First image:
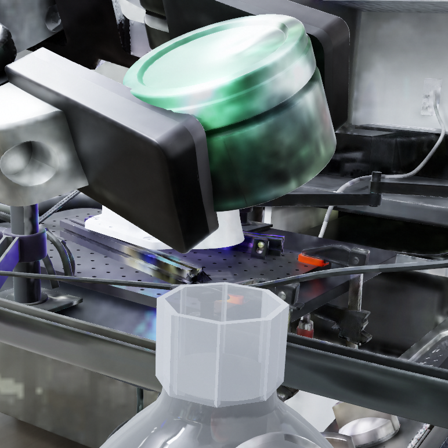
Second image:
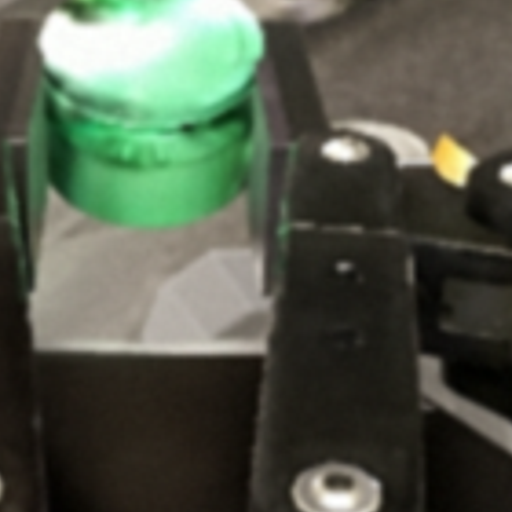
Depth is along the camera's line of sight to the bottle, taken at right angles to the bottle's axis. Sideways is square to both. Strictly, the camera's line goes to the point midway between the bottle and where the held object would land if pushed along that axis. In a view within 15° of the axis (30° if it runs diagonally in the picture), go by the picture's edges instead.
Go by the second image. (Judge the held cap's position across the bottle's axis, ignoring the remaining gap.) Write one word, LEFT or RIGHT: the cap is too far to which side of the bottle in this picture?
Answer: RIGHT

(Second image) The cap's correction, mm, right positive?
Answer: -6.2 mm

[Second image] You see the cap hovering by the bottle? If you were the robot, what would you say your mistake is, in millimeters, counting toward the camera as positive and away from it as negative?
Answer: -6.1 mm

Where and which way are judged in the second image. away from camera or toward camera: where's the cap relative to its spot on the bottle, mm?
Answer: away from camera, 6.1 mm

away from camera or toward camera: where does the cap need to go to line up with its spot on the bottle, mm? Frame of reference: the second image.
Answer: toward camera, 6.1 mm

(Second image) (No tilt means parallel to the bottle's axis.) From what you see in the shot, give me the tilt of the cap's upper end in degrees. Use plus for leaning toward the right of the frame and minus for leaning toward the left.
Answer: 25°
